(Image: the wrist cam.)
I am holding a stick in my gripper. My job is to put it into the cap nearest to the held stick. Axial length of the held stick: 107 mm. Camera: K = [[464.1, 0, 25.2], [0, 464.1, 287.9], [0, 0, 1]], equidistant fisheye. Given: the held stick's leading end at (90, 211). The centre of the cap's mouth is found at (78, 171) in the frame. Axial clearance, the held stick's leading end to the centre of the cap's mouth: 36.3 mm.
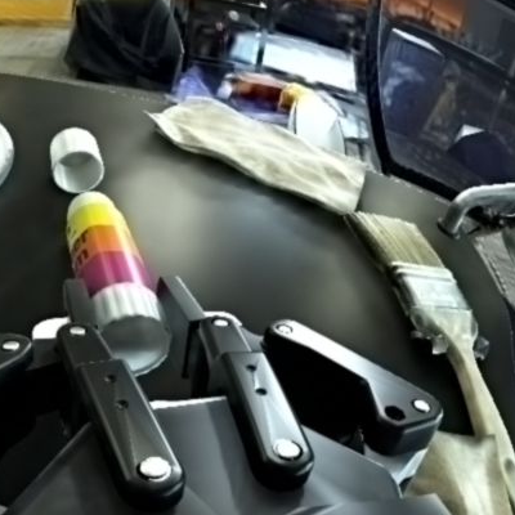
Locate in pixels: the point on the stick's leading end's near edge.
(86, 191)

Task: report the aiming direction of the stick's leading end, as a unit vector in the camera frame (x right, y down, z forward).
[-0.02, -0.57, 0.82]

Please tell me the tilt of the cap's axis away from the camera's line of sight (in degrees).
32°

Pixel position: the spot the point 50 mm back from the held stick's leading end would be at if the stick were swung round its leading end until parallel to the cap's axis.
(102, 277)

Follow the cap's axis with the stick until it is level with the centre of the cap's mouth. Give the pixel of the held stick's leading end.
(83, 175)

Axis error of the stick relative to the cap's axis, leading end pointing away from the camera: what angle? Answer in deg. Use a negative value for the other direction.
10

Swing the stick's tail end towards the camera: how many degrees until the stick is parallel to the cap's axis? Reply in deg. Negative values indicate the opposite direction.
-10

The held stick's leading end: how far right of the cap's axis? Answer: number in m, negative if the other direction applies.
0.0023

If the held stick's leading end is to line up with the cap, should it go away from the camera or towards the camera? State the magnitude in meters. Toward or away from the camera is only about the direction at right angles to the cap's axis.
Towards, 0.0033 m

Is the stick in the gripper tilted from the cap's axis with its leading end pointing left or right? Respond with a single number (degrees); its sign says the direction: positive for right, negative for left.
-3

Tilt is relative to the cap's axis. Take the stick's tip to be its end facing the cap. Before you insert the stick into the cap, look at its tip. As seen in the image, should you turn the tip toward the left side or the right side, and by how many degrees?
The right side, 3 degrees
